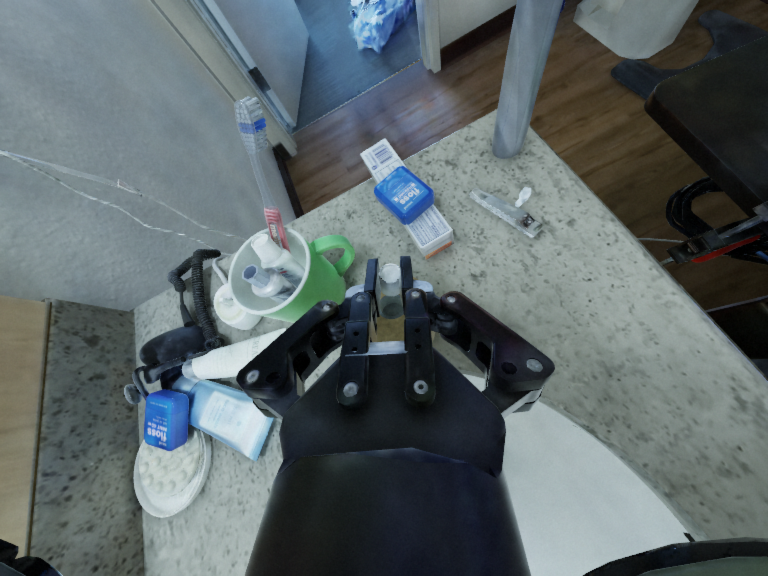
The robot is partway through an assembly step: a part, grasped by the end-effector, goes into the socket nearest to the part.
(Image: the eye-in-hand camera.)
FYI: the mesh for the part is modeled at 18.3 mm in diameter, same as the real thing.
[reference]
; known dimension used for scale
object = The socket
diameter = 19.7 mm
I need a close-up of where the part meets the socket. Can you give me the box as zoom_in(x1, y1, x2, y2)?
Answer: zoom_in(350, 240, 450, 340)
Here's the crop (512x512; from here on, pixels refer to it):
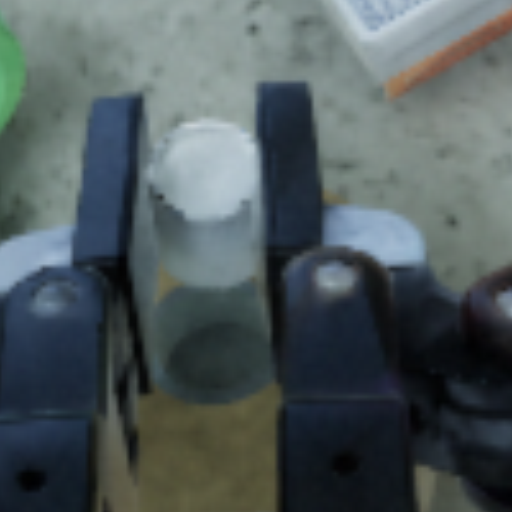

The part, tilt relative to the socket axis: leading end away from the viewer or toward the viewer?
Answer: away

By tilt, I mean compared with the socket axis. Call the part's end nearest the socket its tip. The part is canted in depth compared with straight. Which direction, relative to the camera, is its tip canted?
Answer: Away from the camera

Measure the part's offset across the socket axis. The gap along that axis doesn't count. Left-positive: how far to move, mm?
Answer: 3.0 mm

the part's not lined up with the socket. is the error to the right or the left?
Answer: to the right
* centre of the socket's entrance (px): (215, 339)
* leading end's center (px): (215, 232)
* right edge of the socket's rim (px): (275, 327)
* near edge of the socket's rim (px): (225, 392)
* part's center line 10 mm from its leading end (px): (209, 201)
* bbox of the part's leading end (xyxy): [151, 175, 279, 291]
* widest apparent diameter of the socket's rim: 123 px
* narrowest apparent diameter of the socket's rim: 104 px
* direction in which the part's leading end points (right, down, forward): [0.10, 0.42, 0.90]
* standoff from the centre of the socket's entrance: 28.8 mm
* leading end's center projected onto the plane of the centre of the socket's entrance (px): (233, 336)
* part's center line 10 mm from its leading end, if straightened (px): (207, 190)
